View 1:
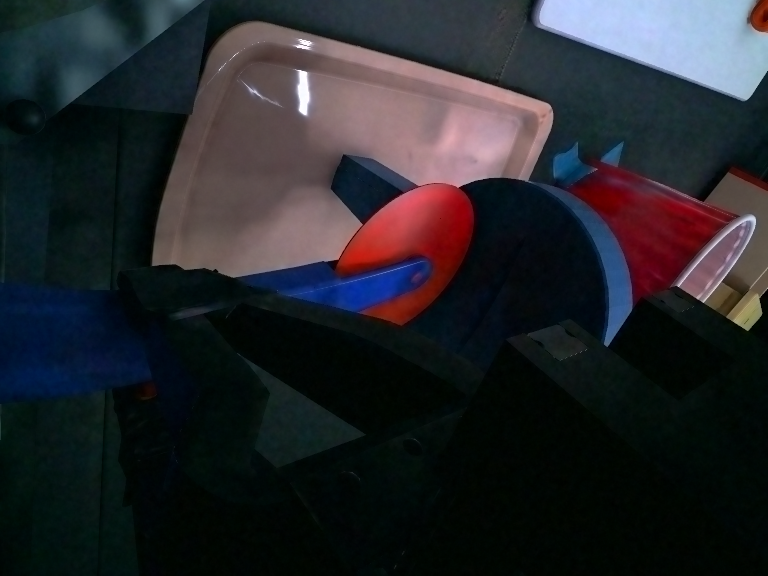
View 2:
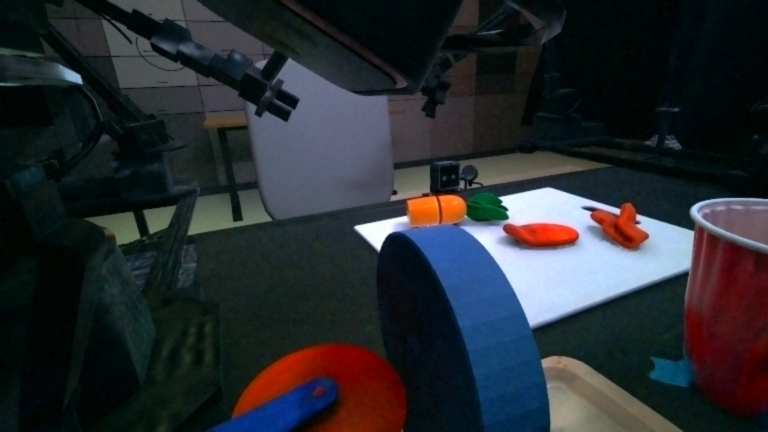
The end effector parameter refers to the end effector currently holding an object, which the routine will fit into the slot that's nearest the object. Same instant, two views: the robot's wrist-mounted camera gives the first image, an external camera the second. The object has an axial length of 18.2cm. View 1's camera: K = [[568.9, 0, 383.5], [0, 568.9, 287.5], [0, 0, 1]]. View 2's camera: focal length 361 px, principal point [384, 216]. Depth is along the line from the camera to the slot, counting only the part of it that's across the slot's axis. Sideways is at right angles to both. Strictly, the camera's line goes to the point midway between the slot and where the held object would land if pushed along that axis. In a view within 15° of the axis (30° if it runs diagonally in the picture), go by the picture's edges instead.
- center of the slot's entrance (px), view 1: [487, 300]
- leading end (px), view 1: [464, 255]
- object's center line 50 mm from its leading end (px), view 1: [356, 272]
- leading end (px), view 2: [396, 373]
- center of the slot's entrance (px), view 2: [413, 355]
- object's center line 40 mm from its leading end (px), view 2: [292, 416]
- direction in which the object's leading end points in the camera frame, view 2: [0.90, -0.20, 0.39]
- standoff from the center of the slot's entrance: 3 mm
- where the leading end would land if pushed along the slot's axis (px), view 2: [404, 370]
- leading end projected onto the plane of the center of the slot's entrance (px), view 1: [469, 255]

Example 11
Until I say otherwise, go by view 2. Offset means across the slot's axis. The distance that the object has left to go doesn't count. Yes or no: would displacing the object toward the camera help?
Yes

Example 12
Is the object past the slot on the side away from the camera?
Yes

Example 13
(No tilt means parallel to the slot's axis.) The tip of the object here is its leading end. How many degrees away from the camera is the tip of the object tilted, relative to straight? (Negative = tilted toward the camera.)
4.3°

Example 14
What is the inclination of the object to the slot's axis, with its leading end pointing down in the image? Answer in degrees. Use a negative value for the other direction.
-6.0

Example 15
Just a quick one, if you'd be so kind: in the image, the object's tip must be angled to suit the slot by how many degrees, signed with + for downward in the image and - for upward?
+6.0°
